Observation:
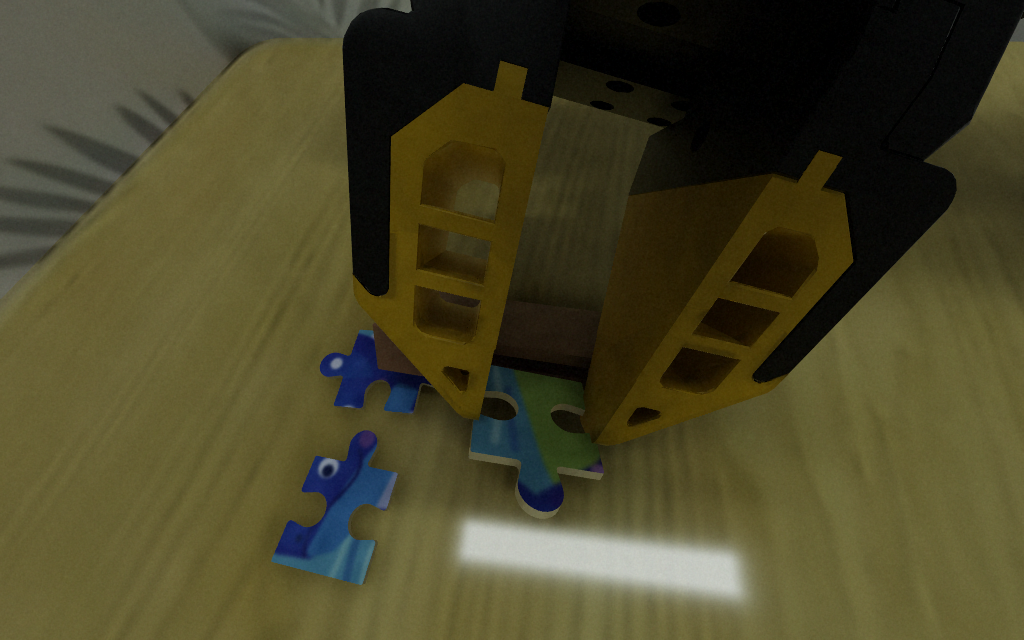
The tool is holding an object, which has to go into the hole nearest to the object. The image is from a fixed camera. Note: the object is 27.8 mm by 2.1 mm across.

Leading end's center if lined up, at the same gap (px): (532, 375)
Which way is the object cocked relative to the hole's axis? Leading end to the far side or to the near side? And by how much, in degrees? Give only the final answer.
1° to the near side
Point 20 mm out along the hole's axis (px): (522, 412)
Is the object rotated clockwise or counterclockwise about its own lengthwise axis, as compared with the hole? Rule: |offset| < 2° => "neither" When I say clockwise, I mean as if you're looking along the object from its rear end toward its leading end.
Clockwise
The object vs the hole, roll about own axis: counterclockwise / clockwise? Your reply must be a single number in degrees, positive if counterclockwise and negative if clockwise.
-11
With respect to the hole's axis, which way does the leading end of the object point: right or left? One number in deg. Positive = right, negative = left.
-12
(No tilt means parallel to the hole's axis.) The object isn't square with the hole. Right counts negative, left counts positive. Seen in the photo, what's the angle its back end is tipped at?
-12°
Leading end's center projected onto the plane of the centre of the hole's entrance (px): (533, 366)
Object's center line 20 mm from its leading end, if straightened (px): (516, 426)
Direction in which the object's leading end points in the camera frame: [-0.01, -0.50, 0.87]
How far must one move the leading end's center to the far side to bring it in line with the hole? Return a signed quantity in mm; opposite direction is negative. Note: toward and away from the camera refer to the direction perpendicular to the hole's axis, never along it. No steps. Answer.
-0.2
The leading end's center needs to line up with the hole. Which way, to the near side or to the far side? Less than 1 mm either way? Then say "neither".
neither
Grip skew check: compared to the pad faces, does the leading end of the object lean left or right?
Left
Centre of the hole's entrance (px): (534, 366)
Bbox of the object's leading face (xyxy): [478, 362, 581, 388]
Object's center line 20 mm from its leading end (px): (534, 432)
